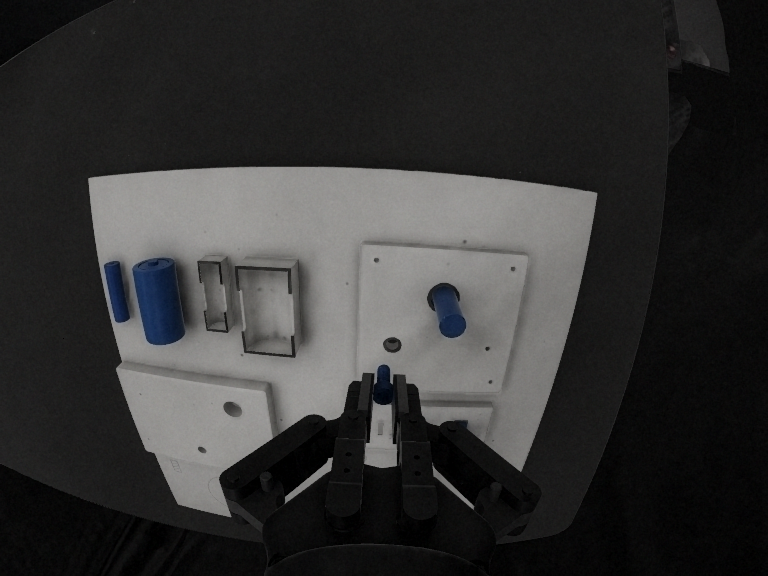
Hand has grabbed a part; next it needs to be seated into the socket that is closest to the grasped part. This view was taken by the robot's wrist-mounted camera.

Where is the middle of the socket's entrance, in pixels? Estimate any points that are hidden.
[392, 345]

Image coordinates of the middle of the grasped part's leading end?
[383, 369]

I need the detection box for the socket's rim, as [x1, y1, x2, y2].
[386, 339, 398, 350]

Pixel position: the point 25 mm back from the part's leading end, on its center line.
[383, 393]

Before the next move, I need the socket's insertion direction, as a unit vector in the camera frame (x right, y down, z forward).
[0.03, -0.37, 0.93]

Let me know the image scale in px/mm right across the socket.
1.4

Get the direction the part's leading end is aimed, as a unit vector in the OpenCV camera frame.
[0.01, -0.37, 0.93]

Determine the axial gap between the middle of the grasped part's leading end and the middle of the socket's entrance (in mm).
33.9 mm

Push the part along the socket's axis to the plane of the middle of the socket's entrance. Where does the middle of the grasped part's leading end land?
[385, 342]

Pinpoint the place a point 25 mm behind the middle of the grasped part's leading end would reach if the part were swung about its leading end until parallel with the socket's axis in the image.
[382, 394]

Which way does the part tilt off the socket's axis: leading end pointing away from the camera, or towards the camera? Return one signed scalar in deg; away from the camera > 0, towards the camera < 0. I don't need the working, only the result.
0

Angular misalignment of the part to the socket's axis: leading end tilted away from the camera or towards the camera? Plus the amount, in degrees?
0 degrees

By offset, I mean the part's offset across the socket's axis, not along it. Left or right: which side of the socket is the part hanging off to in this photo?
left
